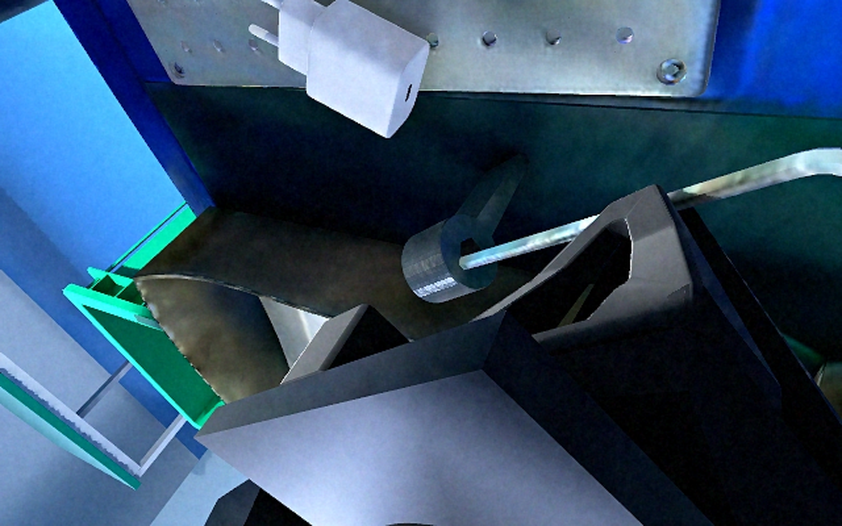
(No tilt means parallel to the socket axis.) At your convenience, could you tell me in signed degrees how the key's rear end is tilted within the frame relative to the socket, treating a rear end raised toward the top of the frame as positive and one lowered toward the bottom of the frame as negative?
-3°
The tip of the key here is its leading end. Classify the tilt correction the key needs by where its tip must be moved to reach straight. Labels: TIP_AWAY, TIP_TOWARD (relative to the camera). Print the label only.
TIP_TOWARD
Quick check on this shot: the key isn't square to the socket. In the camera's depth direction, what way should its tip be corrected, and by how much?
Toward the camera, 7°
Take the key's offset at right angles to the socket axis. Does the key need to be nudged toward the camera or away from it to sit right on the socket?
Away from it
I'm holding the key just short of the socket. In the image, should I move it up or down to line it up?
up
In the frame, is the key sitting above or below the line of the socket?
Below
